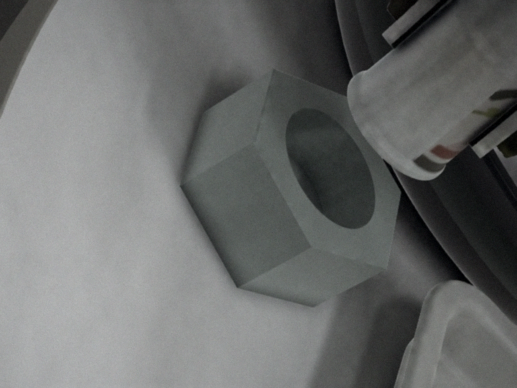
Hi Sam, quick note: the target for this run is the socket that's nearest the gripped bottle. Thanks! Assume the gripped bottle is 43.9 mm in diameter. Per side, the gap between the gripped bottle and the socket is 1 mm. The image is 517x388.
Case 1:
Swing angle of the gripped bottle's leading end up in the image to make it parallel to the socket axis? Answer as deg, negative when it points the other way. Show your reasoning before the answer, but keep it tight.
Leading end at (393, 128)
50 mm back along its center line: (499, 39)
If it were straight, that would be at (510, 61)
The difference has a component of 24.3 px up in the image
At about 3.09 px/mm, that's 24.3 / 3.09 = 7.9 mm
Its back end leans asin(7.9 / 50) = 9° that way, so its leading end points down in the image
Final answer: 9
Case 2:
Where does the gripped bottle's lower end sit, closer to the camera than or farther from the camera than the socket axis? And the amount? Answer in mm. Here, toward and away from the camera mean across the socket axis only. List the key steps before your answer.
Leading end at (393, 128), socket at (331, 168)
Gap along the axis ≈ 26.6 mm
Pushed straight in, it lands at (334, 161)
Its miss has a component of 6.2 px farther from the camera
Scale that way ≈ 1.51 px/mm
Offset = 6.2 / 1.51 = 4.1 mm
Final answer: 4.1 mm farther
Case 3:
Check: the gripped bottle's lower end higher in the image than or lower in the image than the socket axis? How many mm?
1.2 mm higher
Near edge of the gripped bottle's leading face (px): (366, 142)
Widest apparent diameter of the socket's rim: 133 px
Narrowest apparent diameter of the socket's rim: 69 px
